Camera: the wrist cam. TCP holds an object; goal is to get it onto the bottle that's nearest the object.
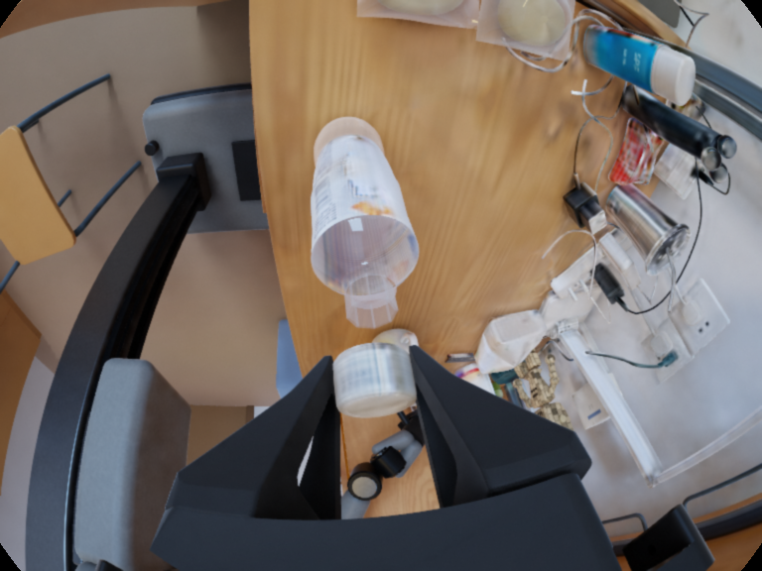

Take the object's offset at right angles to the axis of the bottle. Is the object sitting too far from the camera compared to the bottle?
No
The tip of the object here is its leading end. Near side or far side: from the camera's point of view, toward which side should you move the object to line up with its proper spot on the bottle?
Far side
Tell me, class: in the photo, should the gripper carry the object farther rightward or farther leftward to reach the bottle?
It should carry it farther rightward.
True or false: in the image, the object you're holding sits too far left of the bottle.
True
